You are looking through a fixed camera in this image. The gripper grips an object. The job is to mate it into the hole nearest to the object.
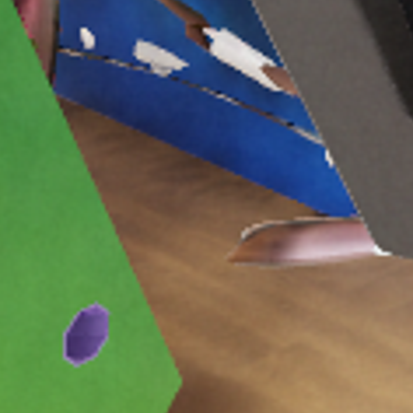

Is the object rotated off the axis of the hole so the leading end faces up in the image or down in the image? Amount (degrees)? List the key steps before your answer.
Leading end at [232, 245]
10 mm back along its center line: [323, 239]
If it were straight, that would be at [327, 239]
The difference has a component of 0.1 px up in the image
At about 10.73 px/mm, that's 0.1 / 10.73 = 0.0 mm
Its tail end leans asin(0.0 / 10) = 0° that way
Answer: 0 degrees

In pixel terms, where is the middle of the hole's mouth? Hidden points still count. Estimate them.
[87, 334]

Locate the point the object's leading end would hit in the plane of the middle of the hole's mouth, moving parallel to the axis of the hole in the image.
[80, 255]

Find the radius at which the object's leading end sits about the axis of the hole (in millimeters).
7.9 mm

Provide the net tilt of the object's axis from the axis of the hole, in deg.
5 degrees
